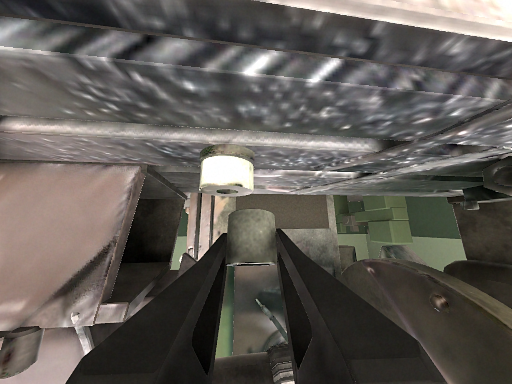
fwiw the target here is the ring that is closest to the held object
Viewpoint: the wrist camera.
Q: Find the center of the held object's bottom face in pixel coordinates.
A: (251, 216)
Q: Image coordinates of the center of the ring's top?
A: (227, 191)
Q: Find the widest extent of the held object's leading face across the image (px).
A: 46 px
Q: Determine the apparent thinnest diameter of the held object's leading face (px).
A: 15 px
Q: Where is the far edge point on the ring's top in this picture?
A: (228, 196)
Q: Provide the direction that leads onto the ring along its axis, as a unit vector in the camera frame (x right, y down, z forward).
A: [-0.01, -0.98, 0.21]
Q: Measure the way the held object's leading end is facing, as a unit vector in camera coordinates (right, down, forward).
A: [-0.02, -0.89, 0.46]
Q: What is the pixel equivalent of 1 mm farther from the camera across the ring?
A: 0.3
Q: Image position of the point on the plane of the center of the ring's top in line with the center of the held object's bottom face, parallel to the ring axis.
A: (251, 191)
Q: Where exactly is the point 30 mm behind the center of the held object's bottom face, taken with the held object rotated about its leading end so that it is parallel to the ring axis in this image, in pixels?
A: (251, 259)
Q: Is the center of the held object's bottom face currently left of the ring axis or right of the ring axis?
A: Right
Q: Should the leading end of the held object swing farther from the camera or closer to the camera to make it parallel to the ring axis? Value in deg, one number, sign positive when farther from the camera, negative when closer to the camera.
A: -15
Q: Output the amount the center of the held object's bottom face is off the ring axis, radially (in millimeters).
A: 18.4 mm
